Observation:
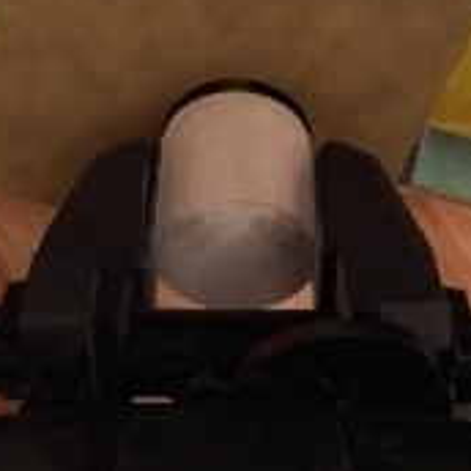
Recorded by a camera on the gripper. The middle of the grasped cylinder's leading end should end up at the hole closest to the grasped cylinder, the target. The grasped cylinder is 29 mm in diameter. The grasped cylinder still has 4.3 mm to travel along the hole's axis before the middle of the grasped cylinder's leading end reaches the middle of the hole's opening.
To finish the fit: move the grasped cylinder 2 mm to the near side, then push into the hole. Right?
Not yet. That move goes the wrong way. Tilt the grasped cylinder's back end 7° to the near side, pivoting on its leading end. Move the grasped cylinder 2 mm to the far side. Then guide it straight in.
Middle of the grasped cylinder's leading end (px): [235, 146]
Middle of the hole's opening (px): [235, 143]
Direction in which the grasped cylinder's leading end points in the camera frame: [0.04, -0.61, 0.79]
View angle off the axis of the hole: 35°
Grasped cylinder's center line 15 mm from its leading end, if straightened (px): [234, 193]
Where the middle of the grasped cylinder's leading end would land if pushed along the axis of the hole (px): [236, 134]
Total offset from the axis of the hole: 2 mm
